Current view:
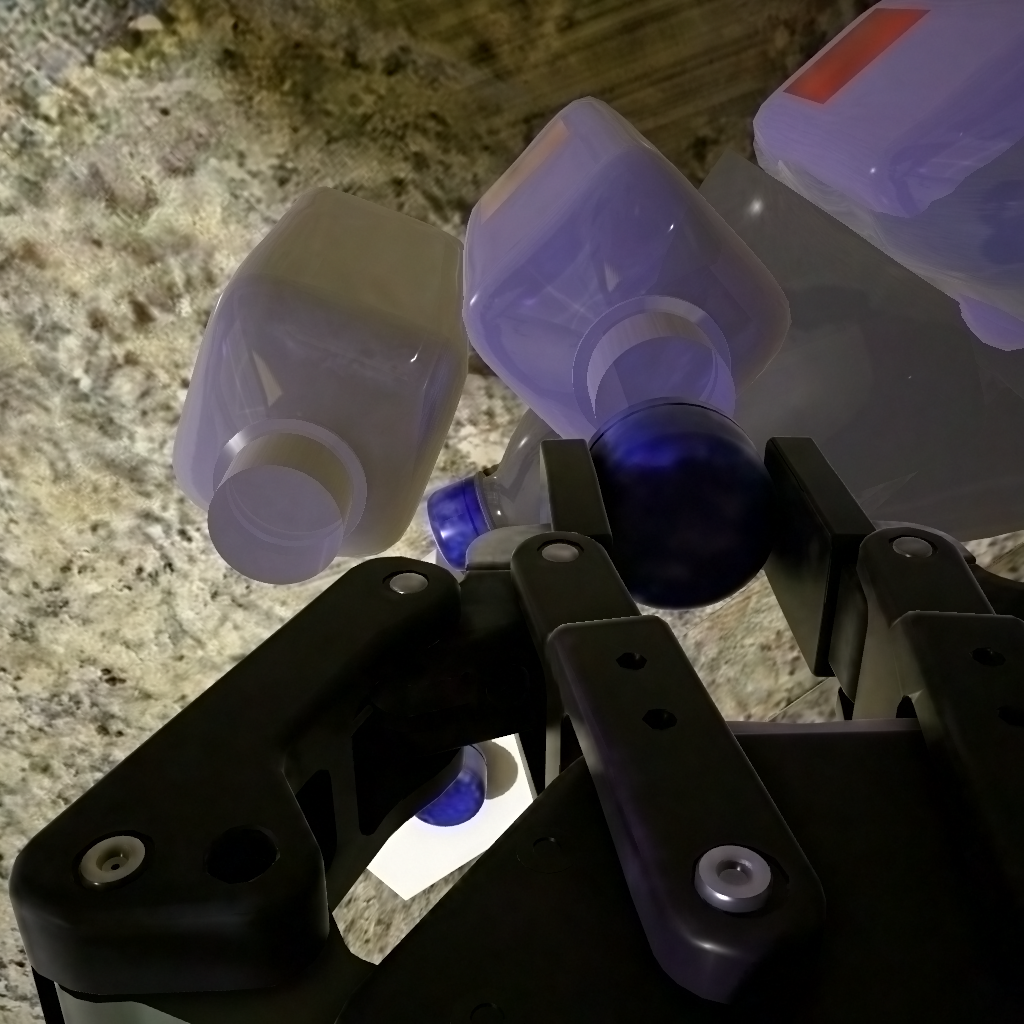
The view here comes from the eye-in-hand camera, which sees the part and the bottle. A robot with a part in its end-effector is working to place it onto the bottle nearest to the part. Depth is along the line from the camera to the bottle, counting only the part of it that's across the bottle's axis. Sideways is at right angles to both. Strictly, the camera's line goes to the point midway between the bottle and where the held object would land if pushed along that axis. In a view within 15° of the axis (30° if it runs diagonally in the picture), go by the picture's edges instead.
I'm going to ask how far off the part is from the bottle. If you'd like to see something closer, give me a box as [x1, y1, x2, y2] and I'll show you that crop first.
[480, 300, 810, 630]
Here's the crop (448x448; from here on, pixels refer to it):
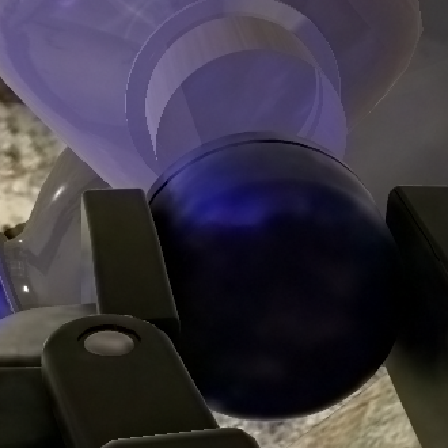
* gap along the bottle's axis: 22 mm
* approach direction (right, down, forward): [-0.03, -0.45, 0.89]
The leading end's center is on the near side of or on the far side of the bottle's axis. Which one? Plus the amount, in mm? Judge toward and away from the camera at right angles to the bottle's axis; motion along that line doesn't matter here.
4 mm to the far side
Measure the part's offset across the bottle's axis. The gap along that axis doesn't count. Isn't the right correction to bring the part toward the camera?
Yes
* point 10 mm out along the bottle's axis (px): x=263, y=169
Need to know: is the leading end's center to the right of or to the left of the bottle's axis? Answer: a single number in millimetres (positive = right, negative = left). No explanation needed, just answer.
-5
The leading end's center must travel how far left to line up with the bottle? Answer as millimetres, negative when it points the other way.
-5
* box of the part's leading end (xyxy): [128, 130, 377, 357]
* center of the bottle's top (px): x=251, y=142
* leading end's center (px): x=252, y=248
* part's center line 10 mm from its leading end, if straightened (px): x=266, y=284
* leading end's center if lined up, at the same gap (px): x=280, y=206
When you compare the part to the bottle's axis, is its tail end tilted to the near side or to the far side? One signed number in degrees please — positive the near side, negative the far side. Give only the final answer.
1
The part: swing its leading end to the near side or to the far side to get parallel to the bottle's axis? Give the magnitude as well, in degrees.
1° to the near side
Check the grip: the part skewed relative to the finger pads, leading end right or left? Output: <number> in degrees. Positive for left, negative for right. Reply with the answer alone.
0
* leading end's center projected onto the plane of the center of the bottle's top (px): x=226, y=180
